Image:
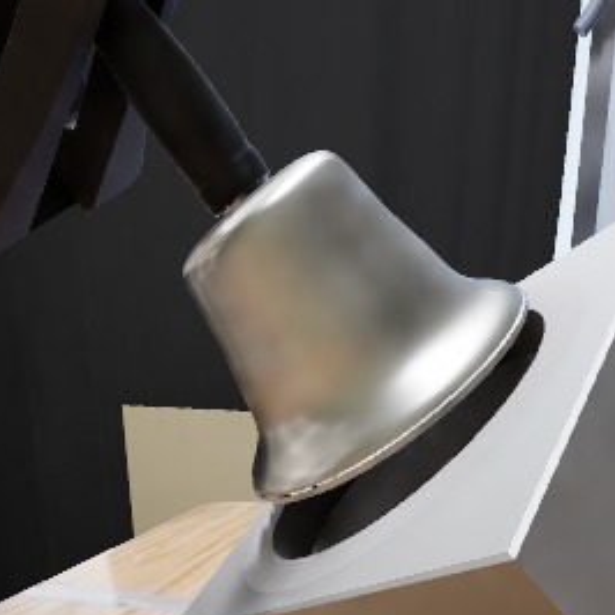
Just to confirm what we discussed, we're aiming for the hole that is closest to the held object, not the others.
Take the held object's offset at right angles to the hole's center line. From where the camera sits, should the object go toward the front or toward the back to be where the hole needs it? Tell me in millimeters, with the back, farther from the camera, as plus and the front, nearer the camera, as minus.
-11.1 mm

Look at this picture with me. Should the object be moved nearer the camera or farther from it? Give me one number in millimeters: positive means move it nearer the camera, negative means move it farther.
+11.1 mm
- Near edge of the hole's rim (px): [434, 476]

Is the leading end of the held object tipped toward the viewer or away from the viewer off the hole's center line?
Away

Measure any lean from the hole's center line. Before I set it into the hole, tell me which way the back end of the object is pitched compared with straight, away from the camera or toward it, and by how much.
Toward the camera by 3°
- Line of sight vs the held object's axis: 74°

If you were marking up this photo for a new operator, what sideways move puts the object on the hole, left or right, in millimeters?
Left, 3.3 mm

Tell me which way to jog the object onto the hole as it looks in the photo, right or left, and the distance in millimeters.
Left, 3.3 millimeters
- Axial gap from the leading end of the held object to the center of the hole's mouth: 5.6 mm
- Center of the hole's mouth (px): [396, 429]
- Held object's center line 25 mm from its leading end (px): [320, 304]
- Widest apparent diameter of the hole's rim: 357 px
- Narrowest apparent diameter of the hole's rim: 97 px
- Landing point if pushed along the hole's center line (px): [399, 410]
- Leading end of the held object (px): [384, 393]
